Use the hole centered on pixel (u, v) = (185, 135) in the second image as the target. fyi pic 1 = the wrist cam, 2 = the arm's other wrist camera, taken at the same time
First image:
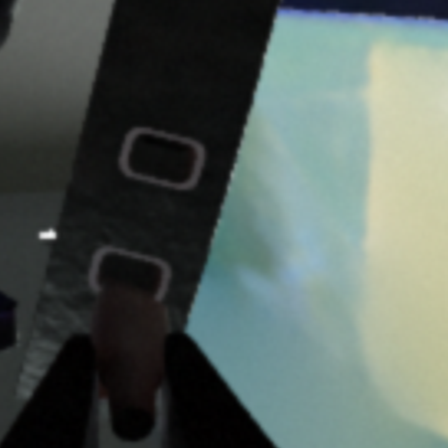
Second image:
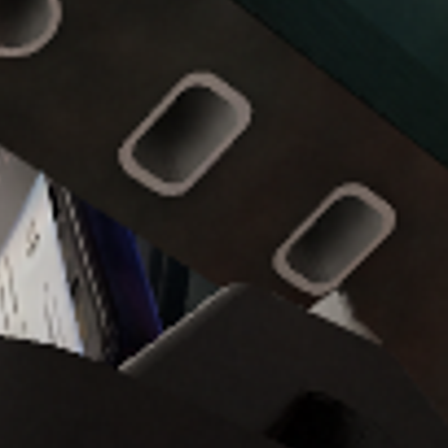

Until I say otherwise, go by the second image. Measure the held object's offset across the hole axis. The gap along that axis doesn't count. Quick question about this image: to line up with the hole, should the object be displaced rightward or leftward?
It should be displaced leftward.
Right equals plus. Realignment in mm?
-4 mm
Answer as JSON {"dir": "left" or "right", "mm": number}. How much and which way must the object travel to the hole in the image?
{"dir": "left", "mm": 4}
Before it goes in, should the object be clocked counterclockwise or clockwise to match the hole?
counterclockwise
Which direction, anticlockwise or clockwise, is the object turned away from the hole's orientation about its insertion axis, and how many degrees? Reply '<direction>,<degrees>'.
clockwise,8.9
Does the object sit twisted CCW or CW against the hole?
It sits twisted 8.9° CW.
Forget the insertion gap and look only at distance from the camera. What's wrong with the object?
Too far from the camera.
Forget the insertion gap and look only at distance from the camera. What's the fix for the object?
Move it toward the camera.
